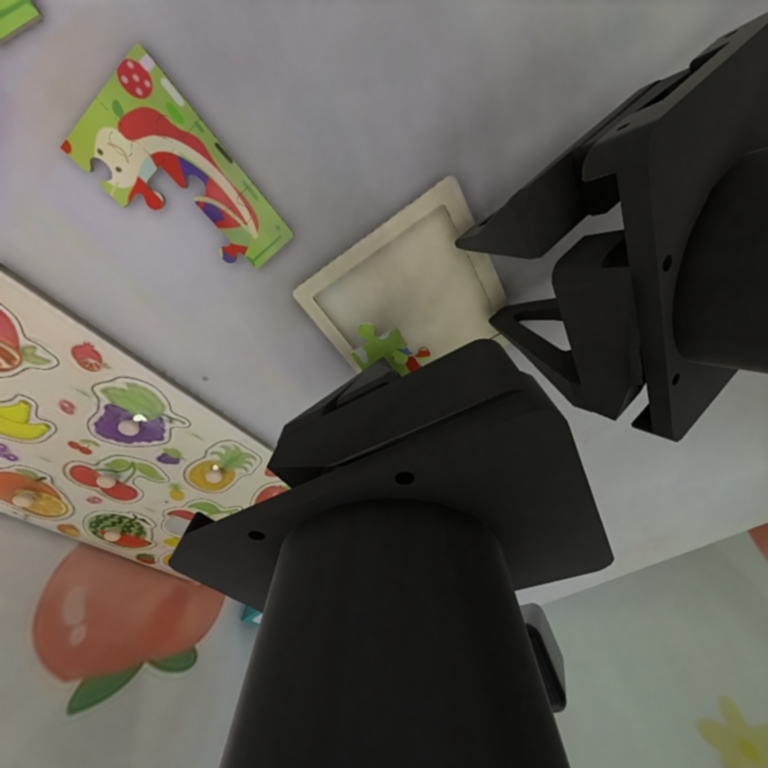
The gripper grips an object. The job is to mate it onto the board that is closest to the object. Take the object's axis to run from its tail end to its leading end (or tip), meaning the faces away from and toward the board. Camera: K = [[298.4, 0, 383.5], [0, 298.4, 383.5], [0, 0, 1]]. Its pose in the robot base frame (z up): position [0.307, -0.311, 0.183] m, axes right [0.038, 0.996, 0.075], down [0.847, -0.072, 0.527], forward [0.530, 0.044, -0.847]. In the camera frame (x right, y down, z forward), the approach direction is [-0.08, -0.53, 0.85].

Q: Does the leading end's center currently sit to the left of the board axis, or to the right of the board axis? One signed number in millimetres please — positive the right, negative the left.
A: -22.4
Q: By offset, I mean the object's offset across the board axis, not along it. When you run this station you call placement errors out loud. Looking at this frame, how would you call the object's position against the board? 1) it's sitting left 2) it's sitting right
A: 1
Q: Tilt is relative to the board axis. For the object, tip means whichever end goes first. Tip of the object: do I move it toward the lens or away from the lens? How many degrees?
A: Toward the lens, 5°
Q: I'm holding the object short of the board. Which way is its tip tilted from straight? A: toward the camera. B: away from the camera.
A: B
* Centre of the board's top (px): [413, 314]
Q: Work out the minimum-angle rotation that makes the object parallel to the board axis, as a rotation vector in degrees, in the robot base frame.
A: [-9, 3, 0]
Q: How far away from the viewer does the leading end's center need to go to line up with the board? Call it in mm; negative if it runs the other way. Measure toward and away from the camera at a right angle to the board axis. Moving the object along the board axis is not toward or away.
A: -7.4
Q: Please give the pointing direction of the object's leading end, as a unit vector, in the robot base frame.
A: [0.05, 0.16, -0.99]
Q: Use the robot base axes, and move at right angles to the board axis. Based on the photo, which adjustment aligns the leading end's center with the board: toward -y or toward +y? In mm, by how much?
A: +y, 19.5 mm
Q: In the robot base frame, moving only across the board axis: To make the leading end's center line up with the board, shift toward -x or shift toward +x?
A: -x
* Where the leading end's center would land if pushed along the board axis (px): [382, 335]
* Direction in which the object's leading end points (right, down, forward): [0.09, -0.49, 0.87]
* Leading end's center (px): [387, 361]
